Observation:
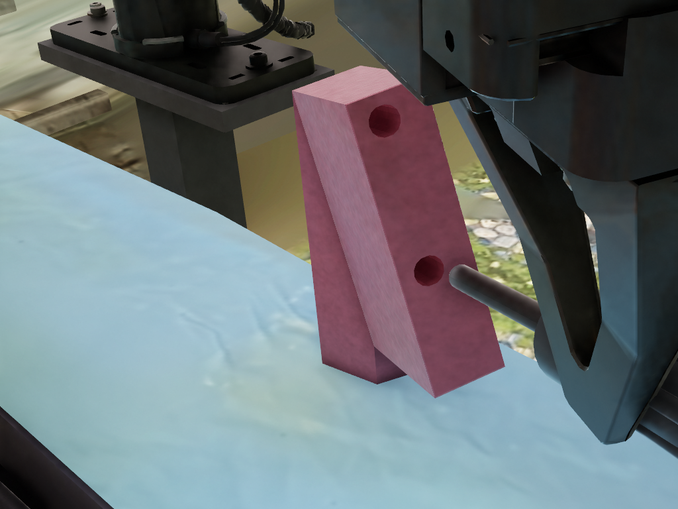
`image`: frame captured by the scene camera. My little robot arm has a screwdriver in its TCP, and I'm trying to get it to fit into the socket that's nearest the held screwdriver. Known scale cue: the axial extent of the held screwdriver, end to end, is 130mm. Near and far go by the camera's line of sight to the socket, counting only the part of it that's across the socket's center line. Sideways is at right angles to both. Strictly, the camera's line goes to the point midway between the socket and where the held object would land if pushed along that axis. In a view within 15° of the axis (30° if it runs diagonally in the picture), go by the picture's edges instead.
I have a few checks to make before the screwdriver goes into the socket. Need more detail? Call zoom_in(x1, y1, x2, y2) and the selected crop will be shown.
zoom_in(390, 190, 520, 320)
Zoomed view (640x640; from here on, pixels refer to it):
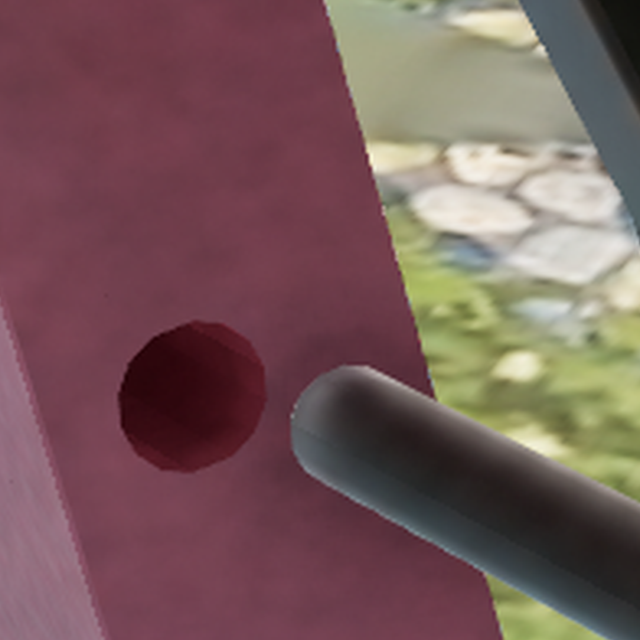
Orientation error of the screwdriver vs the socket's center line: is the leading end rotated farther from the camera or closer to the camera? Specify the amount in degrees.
1 degree closer
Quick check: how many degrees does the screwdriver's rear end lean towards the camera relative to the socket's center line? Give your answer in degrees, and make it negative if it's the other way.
-1
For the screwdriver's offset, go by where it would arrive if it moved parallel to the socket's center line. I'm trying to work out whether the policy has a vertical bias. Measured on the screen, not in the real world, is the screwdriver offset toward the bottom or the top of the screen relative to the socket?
Top
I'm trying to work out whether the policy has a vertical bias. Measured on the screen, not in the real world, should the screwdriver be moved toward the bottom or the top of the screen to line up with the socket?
Bottom
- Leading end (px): (334, 418)
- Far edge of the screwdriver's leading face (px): (381, 445)
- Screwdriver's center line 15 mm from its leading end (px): (467, 492)
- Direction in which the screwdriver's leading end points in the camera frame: [-0.33, -0.22, 0.92]
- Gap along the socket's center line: 17 mm
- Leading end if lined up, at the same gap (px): (322, 472)
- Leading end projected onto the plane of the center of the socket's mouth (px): (203, 345)
